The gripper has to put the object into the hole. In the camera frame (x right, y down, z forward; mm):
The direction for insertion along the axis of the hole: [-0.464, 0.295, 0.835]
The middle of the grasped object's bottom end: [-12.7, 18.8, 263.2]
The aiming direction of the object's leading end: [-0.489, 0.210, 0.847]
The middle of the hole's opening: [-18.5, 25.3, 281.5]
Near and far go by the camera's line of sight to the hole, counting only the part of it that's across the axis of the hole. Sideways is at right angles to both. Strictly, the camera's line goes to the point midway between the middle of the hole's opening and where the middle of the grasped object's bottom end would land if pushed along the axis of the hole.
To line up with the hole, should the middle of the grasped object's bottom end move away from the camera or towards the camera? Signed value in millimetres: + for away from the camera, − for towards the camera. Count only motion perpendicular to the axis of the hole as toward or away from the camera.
3.3

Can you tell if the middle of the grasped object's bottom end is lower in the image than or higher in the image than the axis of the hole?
Higher

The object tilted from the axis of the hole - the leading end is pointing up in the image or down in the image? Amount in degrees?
Up, 5 degrees
